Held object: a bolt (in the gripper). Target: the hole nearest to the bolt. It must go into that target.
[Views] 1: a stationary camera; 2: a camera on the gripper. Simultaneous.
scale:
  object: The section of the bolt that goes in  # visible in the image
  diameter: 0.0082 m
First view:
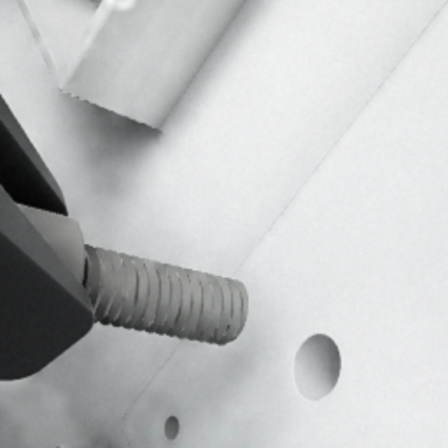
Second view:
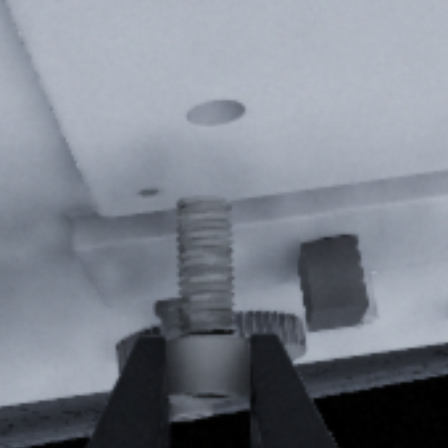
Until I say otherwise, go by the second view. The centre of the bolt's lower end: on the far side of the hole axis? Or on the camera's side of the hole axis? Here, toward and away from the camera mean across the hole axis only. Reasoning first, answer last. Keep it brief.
The second view: leading end at [203, 202], hole at [215, 114]
The first view: leading end at [230, 313], hole at [315, 367]
Let g be the gap along the axis, d the offset away from the second view's camera, and s the offset to the right in the second view
s ≈ -3.6 mm
In the second view it looks 12.2 mm out along the axis: 0.91 g + 0.42 d + 0.01 s = 12.2
In the first view it looks -4.8 mm across the axis (down is positive): 0.76 d + 0.65 s = -4.8
Solving: g = 14.9 mm, d = -3.2 mm
Answer: Camera's side
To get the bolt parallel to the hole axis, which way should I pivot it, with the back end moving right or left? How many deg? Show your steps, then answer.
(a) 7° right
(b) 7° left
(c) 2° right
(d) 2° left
Leading end at [203, 202]
20 mm back along its center line: [207, 339]
If it were straight, that would be at [223, 335]
The difference has a component of 16.0 px left
At about 7.04 px/mm, that's 16.0 / 7.04 = 2.3 mm
Its back end leans asin(2.3 / 20) = 7° that way, so its leading end points right
Answer: a
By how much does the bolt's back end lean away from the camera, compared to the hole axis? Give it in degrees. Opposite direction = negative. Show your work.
Leading end at [203, 202]
20 mm back along its center line: [207, 339]
If it were straight, that would be at [223, 335]
The difference has a component of 2.9 px away from the camera
At about 1.52 px/mm, that's 2.9 / 1.52 = 1.9 mm
Its back end leans asin(1.9 / 20) = 5° that way, so its leading end points towards the camera
Answer: 5
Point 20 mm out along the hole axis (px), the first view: [192, 346]
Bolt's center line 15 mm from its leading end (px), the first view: [109, 288]
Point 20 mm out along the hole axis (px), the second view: [234, 238]
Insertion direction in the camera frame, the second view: [-0.14, -0.96, 0.22]
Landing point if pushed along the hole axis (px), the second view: [190, 108]
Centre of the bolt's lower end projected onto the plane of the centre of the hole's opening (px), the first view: [317, 331]
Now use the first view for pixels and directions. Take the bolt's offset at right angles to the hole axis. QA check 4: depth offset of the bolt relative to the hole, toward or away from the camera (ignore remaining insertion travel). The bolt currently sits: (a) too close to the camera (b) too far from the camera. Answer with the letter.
b
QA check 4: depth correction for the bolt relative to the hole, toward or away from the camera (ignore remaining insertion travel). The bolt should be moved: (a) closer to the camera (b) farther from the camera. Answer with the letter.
a
